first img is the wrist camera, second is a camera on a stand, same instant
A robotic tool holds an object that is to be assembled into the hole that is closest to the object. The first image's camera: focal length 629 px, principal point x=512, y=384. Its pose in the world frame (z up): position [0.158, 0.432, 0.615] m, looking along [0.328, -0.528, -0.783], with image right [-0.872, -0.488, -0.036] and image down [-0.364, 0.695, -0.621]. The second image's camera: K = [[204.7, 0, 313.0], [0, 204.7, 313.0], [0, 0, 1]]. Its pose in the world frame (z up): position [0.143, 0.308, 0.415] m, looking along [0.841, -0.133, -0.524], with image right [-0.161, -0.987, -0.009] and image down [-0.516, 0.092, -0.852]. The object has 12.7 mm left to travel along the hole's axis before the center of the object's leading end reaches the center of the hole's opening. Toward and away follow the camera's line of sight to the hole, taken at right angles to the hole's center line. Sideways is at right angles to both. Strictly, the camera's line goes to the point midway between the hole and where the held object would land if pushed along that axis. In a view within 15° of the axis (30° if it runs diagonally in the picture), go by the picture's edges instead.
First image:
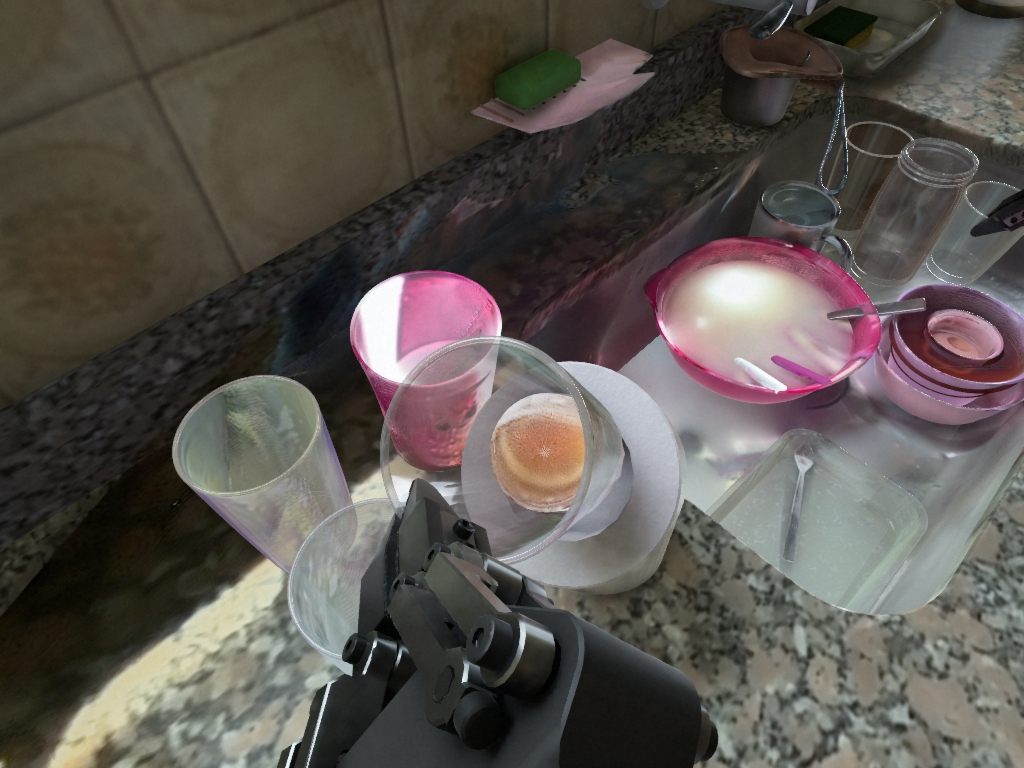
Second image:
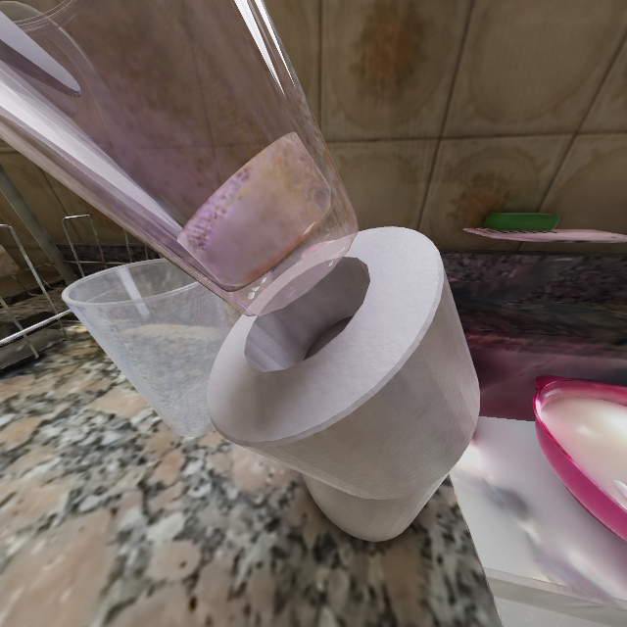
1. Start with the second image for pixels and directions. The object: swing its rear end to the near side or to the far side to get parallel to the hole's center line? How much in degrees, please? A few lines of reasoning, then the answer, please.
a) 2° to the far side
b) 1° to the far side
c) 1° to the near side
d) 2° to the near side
Leading end at x=298, y=267
50 mm back along its center line: x=173, y=112
If it were straight, that would be at x=174, y=106
The difference has a component of 4.2 px to the far side
At about 2.19 px/mm, that's 4.2 / 2.19 = 1.9 mm
Its rear end leans asin(1.9 / 50) = 2° that way, so its leading end points to the near side
=> d
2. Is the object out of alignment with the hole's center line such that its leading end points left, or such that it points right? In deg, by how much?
right, 1°
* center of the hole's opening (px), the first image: x=565, y=472
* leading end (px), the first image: x=565, y=452
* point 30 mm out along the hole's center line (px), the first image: x=548, y=472
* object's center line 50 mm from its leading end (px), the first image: x=527, y=451
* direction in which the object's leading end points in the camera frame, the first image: [0.34, 0.11, 0.93]
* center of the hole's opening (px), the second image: x=300, y=305
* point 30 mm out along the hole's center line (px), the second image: x=245, y=243
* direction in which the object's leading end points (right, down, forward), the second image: [0.59, 0.66, 0.47]
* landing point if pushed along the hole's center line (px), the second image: x=318, y=292
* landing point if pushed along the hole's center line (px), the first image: x=571, y=453
